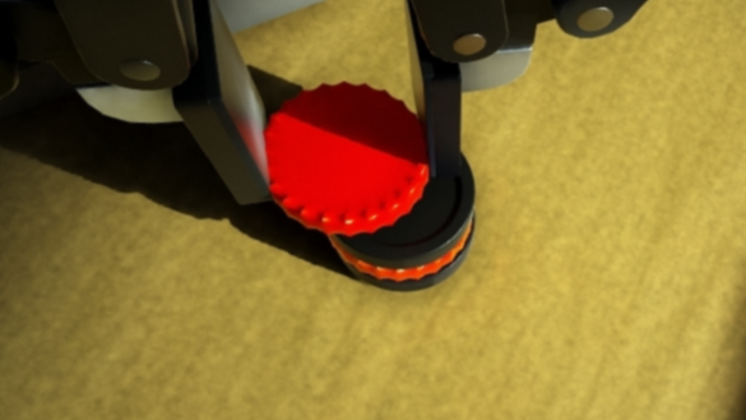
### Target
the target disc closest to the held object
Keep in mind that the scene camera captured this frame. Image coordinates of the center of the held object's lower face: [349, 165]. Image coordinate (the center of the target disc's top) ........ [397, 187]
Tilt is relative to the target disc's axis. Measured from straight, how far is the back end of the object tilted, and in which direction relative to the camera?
4°, away from the camera
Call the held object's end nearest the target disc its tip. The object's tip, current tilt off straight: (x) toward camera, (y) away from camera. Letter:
x
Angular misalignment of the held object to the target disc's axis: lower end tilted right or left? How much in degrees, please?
right, 1 deg
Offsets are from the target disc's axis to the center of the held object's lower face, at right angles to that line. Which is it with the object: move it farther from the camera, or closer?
Move it closer to the camera, 5 mm.
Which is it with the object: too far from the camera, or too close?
Too far from the camera, 5 mm.
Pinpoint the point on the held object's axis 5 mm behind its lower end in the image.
[345, 152]
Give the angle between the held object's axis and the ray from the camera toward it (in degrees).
31 deg
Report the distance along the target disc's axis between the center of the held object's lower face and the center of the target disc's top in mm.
3 mm
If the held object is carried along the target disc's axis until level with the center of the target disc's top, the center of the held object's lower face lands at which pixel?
[350, 171]
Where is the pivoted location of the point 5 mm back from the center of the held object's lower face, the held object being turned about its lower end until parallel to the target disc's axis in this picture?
[346, 153]
